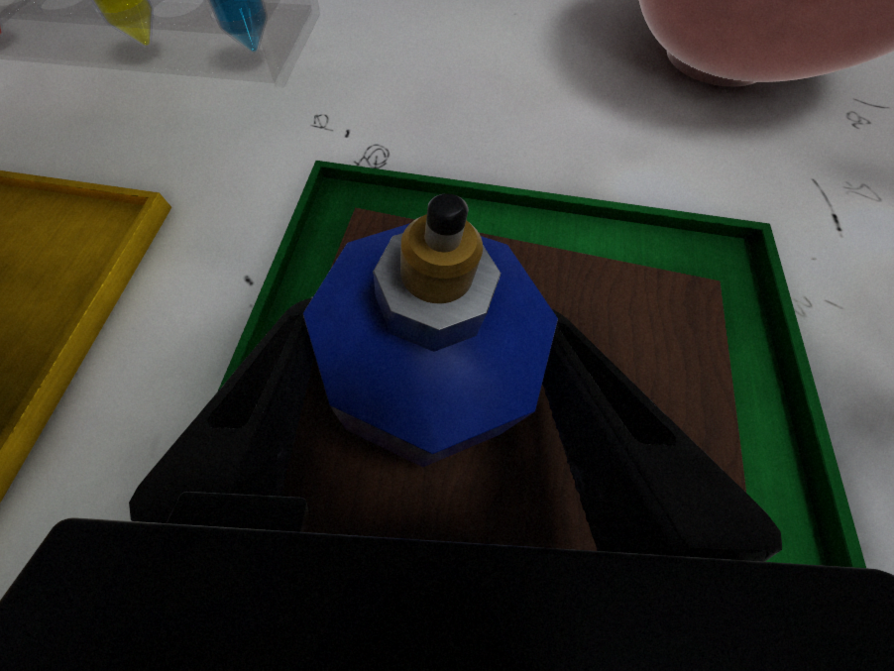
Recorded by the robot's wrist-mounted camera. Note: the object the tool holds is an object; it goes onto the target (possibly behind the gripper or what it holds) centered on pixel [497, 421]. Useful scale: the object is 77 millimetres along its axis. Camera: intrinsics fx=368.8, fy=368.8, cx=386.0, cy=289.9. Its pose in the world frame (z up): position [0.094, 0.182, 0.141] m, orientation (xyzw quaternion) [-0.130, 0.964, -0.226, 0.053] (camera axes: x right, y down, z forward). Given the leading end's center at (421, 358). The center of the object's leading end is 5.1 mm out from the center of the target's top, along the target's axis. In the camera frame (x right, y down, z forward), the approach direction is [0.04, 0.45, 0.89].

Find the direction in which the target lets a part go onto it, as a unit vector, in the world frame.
[0.00, 0.00, -1.00]
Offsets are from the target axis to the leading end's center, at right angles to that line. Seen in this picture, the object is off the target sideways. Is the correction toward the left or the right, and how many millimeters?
Toward the right, 24.7 mm
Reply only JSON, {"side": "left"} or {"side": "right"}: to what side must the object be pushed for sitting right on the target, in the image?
{"side": "right"}
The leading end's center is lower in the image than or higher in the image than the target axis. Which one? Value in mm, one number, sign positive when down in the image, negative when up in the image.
-20.5
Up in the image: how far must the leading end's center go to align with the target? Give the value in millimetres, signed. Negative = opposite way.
-20.5
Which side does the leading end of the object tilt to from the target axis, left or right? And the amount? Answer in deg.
Left, 1 degree
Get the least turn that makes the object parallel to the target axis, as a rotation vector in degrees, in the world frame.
[-4, 0, 0]
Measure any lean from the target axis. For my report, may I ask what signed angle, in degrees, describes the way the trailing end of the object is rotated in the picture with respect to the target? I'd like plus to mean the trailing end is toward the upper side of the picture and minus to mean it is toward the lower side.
+3°
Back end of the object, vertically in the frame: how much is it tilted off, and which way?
3°, up
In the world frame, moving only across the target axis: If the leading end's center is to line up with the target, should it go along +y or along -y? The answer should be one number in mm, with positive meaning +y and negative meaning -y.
12.9
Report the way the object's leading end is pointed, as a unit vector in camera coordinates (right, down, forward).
[0.02, 0.50, 0.87]
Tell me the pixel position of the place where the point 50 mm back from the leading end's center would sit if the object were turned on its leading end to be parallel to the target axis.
(430, 296)
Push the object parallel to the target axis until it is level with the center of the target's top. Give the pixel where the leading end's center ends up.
(420, 362)
